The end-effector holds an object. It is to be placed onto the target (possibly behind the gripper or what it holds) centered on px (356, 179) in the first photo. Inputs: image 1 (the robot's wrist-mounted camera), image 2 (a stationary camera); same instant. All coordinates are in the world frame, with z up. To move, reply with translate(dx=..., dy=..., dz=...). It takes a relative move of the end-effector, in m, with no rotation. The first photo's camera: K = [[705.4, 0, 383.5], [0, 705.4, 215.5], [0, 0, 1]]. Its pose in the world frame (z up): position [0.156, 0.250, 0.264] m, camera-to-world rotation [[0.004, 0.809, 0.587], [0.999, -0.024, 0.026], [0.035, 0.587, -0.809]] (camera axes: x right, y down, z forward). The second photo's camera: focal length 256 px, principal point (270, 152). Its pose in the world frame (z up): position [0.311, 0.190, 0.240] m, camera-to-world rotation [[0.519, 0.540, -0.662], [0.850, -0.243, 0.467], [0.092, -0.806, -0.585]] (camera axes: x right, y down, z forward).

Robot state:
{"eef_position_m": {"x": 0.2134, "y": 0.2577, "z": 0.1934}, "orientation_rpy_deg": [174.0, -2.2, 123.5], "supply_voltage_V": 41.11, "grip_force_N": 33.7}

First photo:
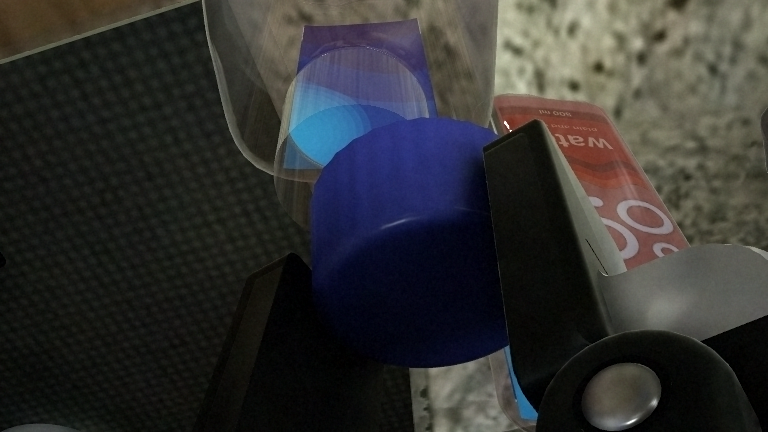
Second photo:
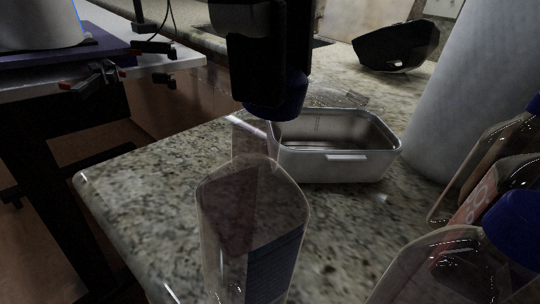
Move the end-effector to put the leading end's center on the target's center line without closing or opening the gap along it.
translate(dx=0.0030, dy=-0.0091, dz=0.0000)
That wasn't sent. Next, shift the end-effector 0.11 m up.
translate(dx=0.0000, dy=0.0000, dz=0.1100)
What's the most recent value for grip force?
33.7 N
